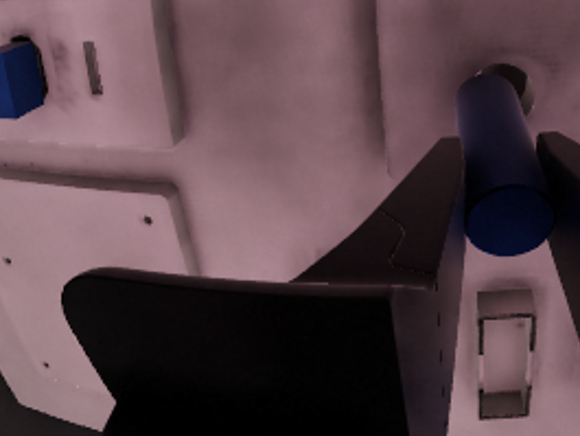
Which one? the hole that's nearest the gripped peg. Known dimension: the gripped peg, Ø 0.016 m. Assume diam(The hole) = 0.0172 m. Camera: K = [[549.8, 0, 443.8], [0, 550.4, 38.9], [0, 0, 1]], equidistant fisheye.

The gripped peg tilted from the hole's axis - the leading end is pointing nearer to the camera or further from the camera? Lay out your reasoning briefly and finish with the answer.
If it were straight, the gripped peg would be seen about 20° from end-on
It's seen about 25° from end-on
Its tail end leans 25 - 20 = 5° further from the camera, so its leading end points nearer to the camera
So: nearer

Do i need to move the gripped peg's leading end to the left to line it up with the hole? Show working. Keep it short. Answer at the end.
Leading end at [486, 102], hole at [501, 96]
Gap along the axis ≈ 2.2 mm
Pushed straight in, it lands at [485, 99]
Its miss has a component of 15.8 px to the left
Scale that way ≈ 3.91 px/mm
Offset = 15.8 / 3.91 = 4.0 mm
So: no

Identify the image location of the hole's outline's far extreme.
[508, 126]

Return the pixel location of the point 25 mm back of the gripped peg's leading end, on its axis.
[496, 151]

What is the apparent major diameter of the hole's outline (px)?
67

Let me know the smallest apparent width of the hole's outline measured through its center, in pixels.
63

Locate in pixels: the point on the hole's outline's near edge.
[492, 65]

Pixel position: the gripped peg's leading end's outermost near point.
[478, 73]

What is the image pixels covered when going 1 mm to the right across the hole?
3.9

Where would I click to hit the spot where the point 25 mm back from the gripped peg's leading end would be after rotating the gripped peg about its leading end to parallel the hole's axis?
[494, 140]
